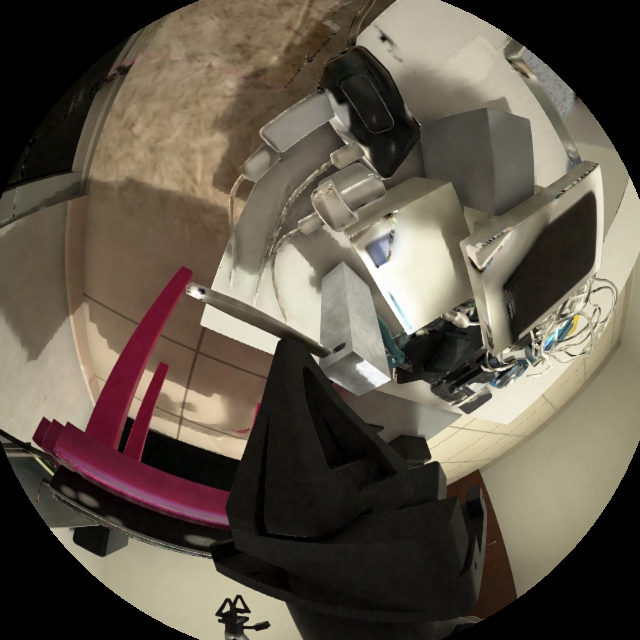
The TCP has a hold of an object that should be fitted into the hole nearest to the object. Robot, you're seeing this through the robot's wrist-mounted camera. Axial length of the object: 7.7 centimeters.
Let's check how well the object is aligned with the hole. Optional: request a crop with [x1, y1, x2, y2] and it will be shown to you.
[250, 310, 350, 410]
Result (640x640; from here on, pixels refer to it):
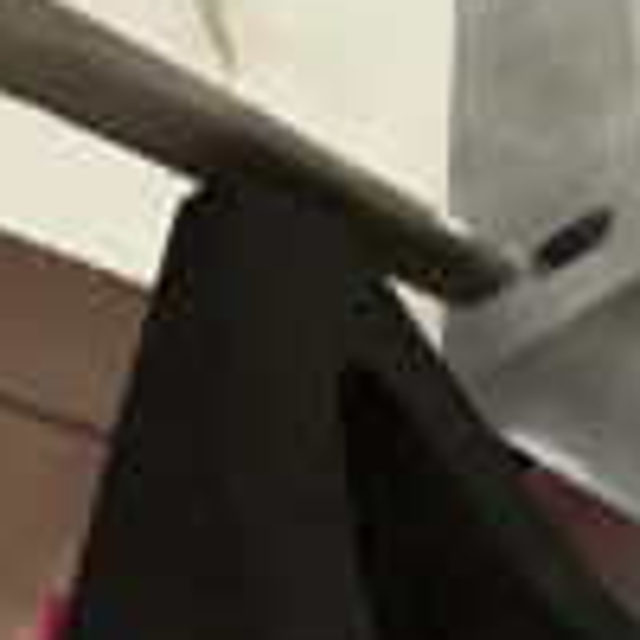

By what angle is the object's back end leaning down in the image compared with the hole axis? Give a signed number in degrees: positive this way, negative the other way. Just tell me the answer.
7.6

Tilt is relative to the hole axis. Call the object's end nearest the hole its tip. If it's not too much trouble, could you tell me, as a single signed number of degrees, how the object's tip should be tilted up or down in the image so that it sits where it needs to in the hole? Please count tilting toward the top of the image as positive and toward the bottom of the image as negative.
-7.6°

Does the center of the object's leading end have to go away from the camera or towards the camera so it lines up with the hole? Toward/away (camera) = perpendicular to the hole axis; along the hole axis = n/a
towards

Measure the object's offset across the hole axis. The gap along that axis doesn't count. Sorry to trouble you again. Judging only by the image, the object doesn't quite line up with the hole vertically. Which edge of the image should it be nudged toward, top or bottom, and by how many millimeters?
Top, 6.4 mm

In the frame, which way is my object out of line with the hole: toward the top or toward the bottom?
bottom

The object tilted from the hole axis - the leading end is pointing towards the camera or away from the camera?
away

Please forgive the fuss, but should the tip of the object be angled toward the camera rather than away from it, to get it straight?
Yes

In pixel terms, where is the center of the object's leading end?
(499, 287)

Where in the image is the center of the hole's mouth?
(571, 243)

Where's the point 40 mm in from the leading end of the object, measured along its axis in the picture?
(77, 87)

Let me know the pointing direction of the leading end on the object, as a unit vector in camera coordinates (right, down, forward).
[0.74, 0.42, 0.52]

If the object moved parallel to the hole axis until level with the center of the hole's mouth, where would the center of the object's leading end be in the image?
(517, 299)

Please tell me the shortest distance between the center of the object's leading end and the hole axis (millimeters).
6.6 mm
